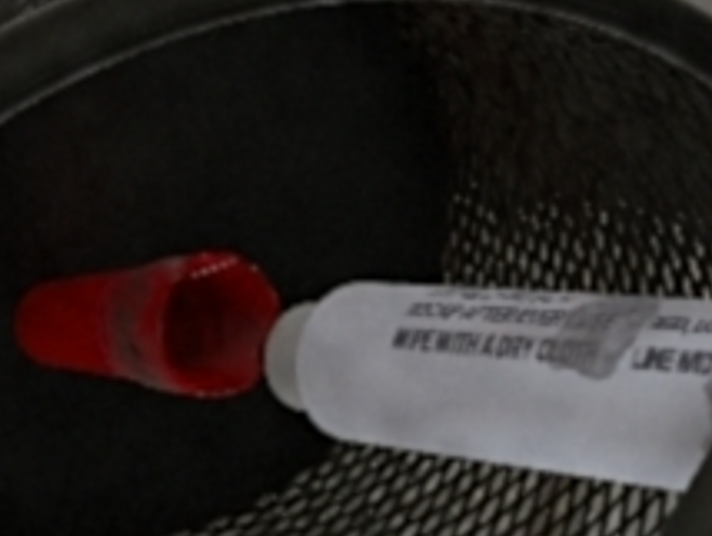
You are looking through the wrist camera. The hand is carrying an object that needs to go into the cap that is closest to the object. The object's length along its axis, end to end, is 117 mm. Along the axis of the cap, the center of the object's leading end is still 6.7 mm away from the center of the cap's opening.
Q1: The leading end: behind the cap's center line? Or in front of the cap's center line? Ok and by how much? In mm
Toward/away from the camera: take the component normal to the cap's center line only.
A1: in front, 0.3 mm
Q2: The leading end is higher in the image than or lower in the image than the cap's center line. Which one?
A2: lower
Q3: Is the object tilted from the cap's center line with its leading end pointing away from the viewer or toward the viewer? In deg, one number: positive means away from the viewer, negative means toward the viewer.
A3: -2
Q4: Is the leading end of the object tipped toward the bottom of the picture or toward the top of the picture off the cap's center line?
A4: up
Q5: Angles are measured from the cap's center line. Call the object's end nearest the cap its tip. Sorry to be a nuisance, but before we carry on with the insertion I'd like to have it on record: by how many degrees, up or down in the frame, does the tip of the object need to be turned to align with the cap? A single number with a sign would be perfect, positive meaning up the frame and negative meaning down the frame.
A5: -2°
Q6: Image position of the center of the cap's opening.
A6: [220, 325]
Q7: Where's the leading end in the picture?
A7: [257, 351]
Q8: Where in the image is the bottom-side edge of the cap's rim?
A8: [218, 390]
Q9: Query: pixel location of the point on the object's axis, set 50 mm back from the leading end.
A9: [665, 392]
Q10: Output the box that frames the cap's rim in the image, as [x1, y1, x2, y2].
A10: [163, 261, 275, 388]
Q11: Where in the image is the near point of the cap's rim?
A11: [162, 323]
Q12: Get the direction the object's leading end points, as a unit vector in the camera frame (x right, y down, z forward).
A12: [-0.76, -0.02, 0.65]
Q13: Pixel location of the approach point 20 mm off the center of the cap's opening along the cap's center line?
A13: [346, 326]
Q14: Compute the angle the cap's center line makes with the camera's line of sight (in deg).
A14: 33°
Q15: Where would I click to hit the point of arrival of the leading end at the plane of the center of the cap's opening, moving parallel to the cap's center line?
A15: [217, 350]
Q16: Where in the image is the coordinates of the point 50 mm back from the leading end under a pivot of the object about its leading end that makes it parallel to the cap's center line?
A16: [652, 364]
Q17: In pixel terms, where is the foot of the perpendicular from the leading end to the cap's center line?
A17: [260, 325]
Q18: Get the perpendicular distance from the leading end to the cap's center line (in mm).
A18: 2.5 mm
